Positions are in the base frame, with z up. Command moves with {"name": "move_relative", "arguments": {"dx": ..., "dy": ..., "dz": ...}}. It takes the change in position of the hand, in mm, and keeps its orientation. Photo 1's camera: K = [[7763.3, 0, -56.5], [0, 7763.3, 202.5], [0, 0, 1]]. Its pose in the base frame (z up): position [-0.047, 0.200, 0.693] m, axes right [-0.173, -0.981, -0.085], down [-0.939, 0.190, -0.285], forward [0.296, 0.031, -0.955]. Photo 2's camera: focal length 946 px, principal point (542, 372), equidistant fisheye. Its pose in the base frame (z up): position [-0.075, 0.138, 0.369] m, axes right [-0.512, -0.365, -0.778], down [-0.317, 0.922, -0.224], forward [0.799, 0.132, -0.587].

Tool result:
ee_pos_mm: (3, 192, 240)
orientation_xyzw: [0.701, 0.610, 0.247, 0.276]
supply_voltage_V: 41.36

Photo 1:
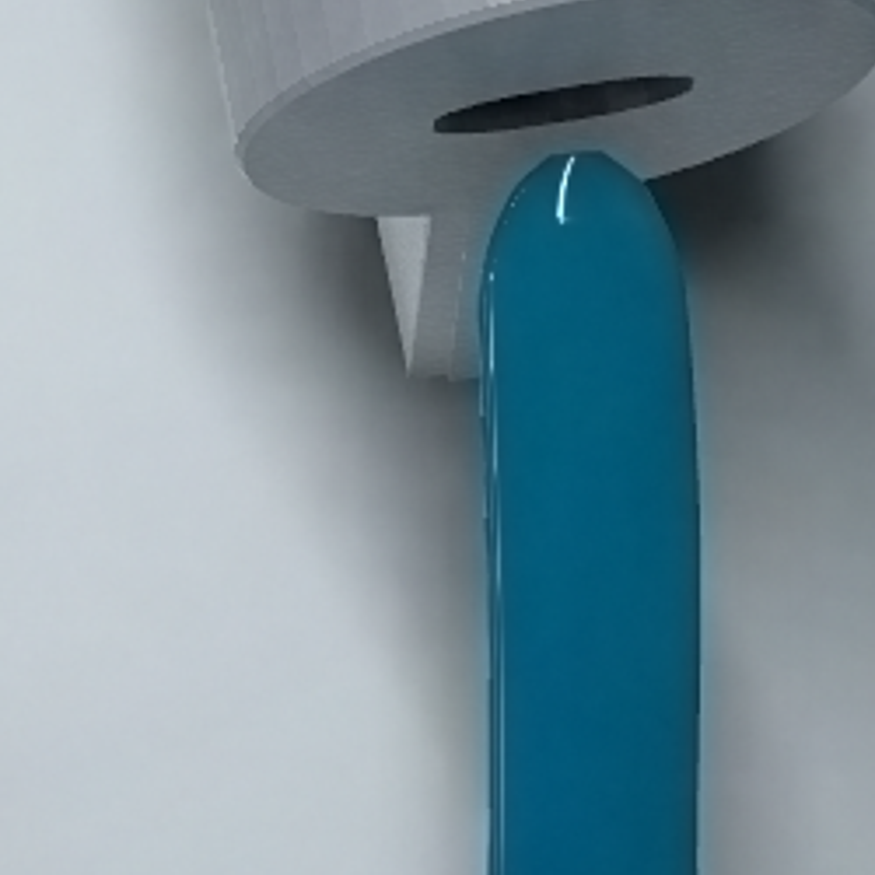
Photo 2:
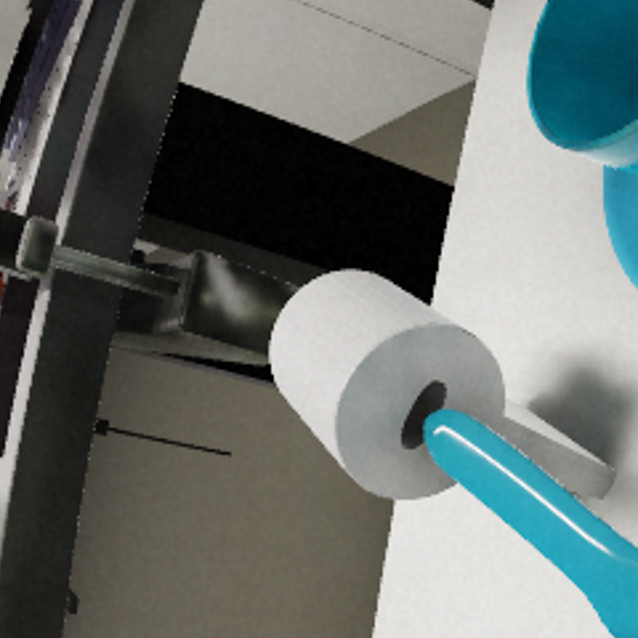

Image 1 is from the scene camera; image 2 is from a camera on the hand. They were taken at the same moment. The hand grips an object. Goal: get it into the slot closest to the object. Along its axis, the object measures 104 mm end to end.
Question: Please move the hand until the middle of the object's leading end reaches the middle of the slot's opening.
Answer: {"name": "move_relative", "arguments": {"dx": 3, "dy": 0, "dz": 0}}
